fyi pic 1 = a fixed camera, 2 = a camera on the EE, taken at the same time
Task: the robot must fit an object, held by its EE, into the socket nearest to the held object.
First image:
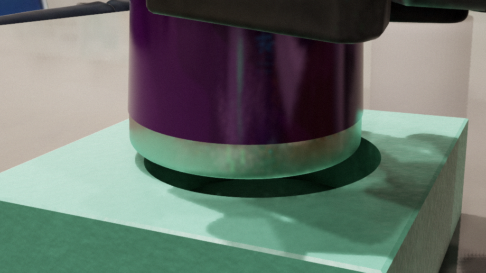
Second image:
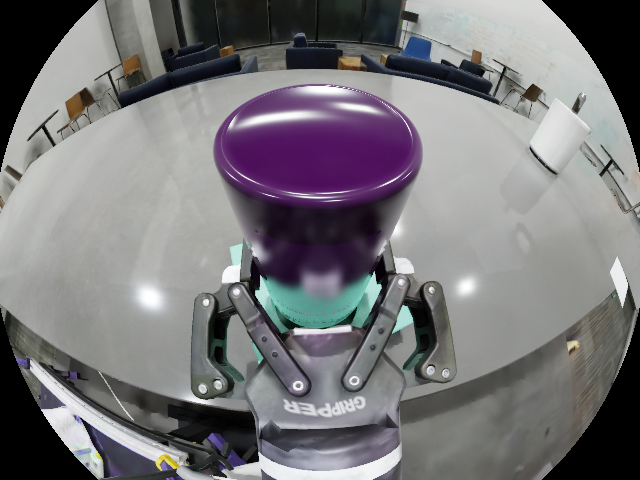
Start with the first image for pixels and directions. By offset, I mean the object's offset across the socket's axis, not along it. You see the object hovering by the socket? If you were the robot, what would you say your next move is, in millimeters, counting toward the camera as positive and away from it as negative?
+5.3 mm
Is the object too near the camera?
No
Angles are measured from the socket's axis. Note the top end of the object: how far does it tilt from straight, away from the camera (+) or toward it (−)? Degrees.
-3°
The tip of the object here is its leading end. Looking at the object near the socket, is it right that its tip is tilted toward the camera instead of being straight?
No
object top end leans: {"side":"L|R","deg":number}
{"side":"R","deg":2}
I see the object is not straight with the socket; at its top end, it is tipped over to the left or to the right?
It is tipped to the right.
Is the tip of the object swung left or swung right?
It's swung left.
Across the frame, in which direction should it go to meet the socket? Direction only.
right
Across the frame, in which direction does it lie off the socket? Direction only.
left
